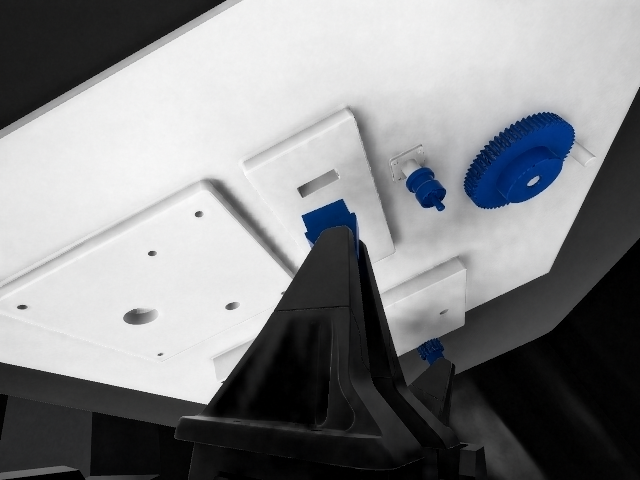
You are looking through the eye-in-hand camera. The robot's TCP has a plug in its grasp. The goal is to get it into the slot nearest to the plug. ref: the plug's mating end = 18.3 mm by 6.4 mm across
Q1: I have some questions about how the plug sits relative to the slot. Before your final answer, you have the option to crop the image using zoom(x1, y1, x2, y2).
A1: zoom(270, 150, 370, 250)
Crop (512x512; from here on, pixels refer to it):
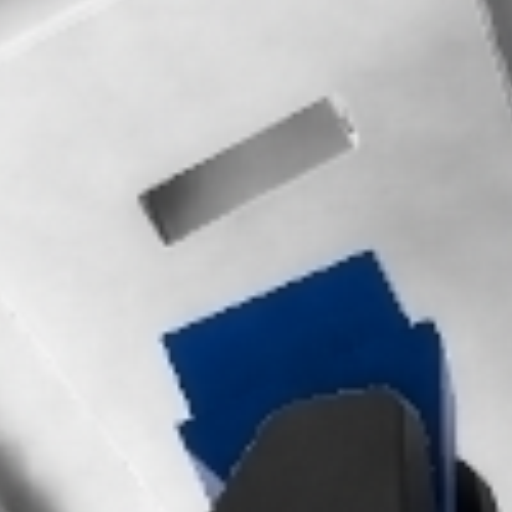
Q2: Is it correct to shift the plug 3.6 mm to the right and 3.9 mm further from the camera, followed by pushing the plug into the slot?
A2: No. Roll the plug 6° anticlockwise, as seen from its rear end. Then make that move, and slide it straight in.
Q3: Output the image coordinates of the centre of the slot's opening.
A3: [250, 172]
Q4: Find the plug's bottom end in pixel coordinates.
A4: [274, 315]
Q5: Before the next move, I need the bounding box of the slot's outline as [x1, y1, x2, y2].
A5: [136, 92, 360, 247]
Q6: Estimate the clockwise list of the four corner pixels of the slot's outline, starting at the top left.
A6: [136, 196], [336, 92], [360, 148], [167, 247]
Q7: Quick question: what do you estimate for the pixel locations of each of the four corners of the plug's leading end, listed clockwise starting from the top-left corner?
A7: [159, 336], [372, 247], [384, 296], [179, 381]
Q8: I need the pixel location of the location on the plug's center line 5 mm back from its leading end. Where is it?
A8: [294, 361]
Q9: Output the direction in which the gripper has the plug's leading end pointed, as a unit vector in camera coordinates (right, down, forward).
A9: [-0.32, -0.76, 0.56]
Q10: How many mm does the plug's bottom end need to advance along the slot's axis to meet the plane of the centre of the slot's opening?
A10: 19.1 mm
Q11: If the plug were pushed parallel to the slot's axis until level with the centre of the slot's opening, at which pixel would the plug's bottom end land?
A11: [200, 162]
